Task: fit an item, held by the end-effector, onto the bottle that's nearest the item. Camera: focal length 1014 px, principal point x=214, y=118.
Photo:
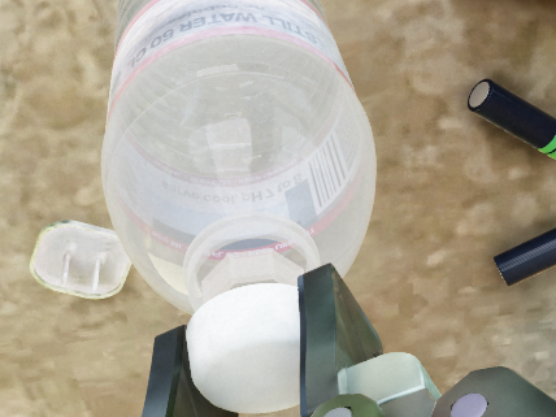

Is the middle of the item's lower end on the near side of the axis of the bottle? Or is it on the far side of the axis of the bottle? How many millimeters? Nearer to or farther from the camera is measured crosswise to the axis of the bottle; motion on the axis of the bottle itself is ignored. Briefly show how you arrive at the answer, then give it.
Leading end at x=257, y=327, bottle at x=257, y=316
Gap along the axis ≈ 5.4 mm
Pushed straight on, it lands at x=255, y=308
Its miss has a component of 8.9 px to the near side
Scale that way ≈ 4.07 px/mm
Offset = 8.9 / 4.07 = 2.2 mm
=> Near side, 2.2 mm
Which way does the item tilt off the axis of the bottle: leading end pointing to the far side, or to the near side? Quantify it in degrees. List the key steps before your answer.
Leading end at x=257, y=327
10 mm back along its center line: x=265, y=373
If it were straight, that would be at x=262, y=364
The difference has a component of 10.4 px to the far side
At about 4.21 px/mm, that's 10.4 / 4.21 = 2.5 mm
Its rear end leans asin(2.5 / 10) = 14° that way, so its leading end points to the near side
=> Near side, 14°
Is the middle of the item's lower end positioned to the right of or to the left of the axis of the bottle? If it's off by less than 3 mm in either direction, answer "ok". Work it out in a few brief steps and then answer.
Leading end at x=257, y=327, bottle at x=257, y=316
Gap along the axis ≈ 5.4 mm
Pushed straight on, it lands at x=255, y=308
Its miss has a component of 0.9 px left
Scale that way ≈ 5.24 px/mm
Offset = 0.9 / 5.24 = 0.2 mm
=> ok
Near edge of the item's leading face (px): x=252, y=283
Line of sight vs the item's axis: 56°
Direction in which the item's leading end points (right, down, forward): [-0.11, -0.68, 0.72]
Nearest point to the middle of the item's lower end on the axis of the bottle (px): x=259, y=336
